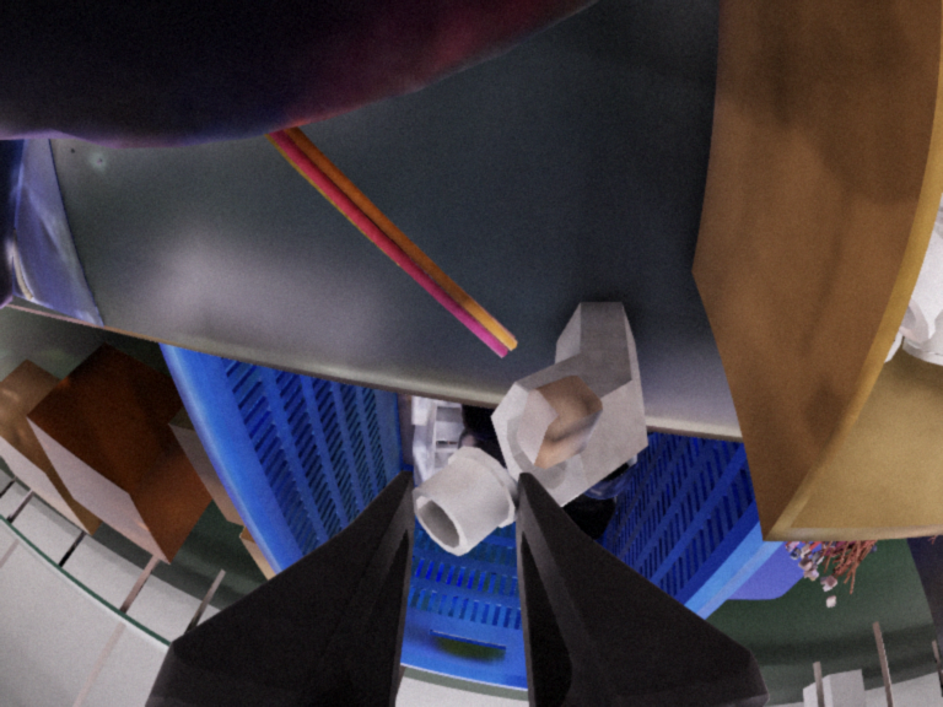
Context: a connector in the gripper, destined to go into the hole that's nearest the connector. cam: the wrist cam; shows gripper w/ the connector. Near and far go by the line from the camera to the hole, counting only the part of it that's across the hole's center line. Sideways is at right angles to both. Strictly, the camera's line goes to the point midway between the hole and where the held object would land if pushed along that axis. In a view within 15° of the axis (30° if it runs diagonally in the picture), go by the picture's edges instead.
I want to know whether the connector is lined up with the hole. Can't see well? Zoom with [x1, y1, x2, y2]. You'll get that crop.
[330, 310, 610, 590]
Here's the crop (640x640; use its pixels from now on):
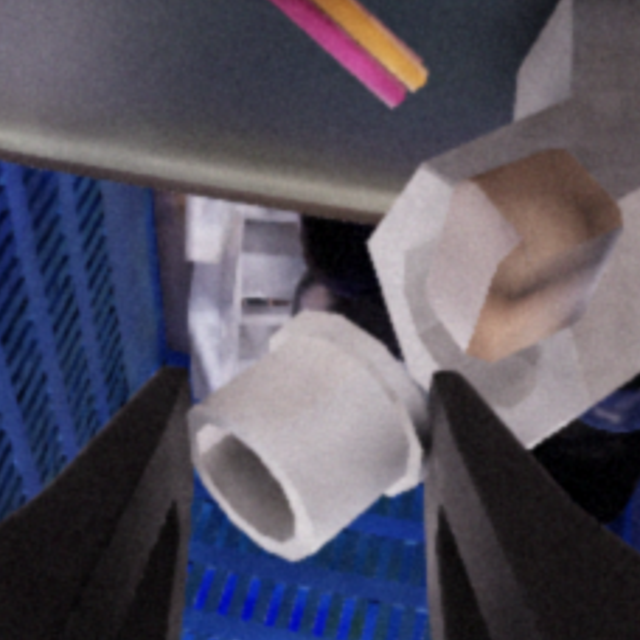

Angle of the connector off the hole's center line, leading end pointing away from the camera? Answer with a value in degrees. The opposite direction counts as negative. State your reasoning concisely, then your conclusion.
Leading end at [356, 399]
10 mm back along its center line: [293, 448]
If it were straight, that would be at [284, 437]
The difference has a component of 2.5 px closer to the camera
At about 3.37 px/mm, that's 2.5 / 3.37 = 0.7 mm
Its back end leans asin(0.7 / 10) = 4° that way, so its leading end points farther from the camera
Answer: +4

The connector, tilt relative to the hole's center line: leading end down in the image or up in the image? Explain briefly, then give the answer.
Leading end at [356, 399]
10 mm back along its center line: [293, 448]
If it were straight, that would be at [284, 437]
The difference has a component of 13.5 px down in the image
At about 9.08 px/mm, that's 13.5 / 9.08 = 1.5 mm
Its back end leans asin(1.5 / 10) = 9° that way, so its leading end points up in the image
Answer: Up

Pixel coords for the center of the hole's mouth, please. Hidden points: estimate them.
[467, 319]

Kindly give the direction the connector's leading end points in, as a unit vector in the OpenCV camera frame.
[0.70, -0.38, 0.61]

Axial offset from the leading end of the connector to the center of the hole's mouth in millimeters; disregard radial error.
18.3 mm

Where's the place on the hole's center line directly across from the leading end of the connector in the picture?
[348, 383]

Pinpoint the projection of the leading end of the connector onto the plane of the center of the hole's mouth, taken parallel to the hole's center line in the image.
[474, 333]
